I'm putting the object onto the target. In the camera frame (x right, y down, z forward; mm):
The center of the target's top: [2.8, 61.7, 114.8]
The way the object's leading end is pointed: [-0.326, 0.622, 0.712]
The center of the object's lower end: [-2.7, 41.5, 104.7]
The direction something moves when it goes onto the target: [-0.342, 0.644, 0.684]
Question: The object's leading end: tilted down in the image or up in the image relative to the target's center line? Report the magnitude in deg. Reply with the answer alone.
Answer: up, 2°

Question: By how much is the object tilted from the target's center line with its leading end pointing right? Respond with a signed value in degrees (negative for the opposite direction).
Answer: +1

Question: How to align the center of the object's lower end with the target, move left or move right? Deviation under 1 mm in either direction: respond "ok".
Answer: right

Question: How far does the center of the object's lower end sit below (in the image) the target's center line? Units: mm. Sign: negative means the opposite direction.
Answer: -8
